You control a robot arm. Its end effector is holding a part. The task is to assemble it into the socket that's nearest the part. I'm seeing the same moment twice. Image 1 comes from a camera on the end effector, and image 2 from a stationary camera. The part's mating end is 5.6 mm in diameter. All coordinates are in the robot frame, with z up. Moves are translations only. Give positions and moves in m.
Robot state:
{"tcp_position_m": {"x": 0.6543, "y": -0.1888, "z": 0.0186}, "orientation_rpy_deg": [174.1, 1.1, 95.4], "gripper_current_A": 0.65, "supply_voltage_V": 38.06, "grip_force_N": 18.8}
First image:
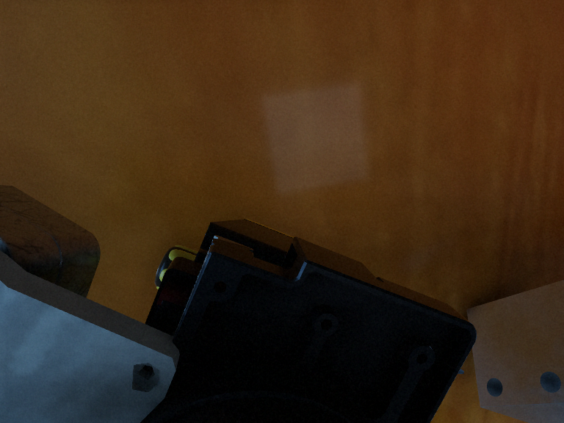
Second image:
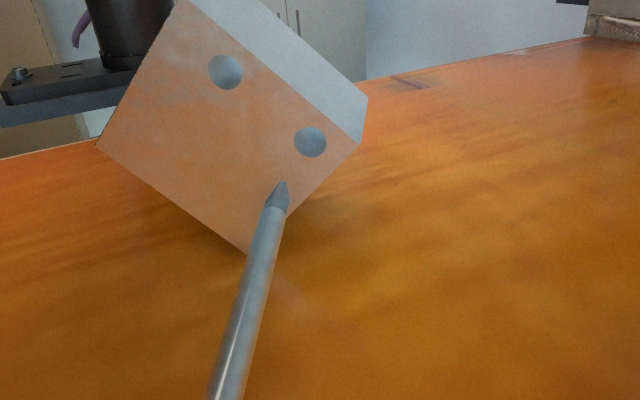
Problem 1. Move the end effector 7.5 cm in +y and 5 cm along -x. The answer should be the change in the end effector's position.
{"x": -0.0500, "y": 0.0750, "z": 0.0000}
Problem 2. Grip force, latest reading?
18.8 N
